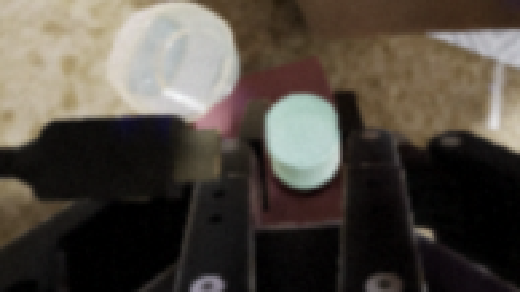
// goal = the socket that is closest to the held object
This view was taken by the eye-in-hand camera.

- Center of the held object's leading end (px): (305, 153)
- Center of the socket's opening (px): (302, 159)
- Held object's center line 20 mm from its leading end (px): (301, 129)
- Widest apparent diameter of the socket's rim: 75 px
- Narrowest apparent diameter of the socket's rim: 72 px
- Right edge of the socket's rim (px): (339, 163)
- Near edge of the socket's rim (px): (298, 196)
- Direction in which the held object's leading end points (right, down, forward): [0.10, 0.60, 0.79]
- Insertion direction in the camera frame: [0.01, 0.56, 0.83]
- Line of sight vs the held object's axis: 21.9°

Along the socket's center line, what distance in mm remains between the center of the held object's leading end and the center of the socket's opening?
Can't tell exactly at this size: roughly 0 to 14 mm. A closer look would settle it.
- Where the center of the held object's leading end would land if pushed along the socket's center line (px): (304, 159)

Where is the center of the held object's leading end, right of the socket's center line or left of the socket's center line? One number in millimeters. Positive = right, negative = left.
1

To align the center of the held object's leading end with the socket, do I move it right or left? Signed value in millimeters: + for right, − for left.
-1

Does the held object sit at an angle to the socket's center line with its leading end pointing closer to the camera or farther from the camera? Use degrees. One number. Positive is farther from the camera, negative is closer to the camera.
-2.4

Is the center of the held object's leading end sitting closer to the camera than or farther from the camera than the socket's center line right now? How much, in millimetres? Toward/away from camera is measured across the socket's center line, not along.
0 mm
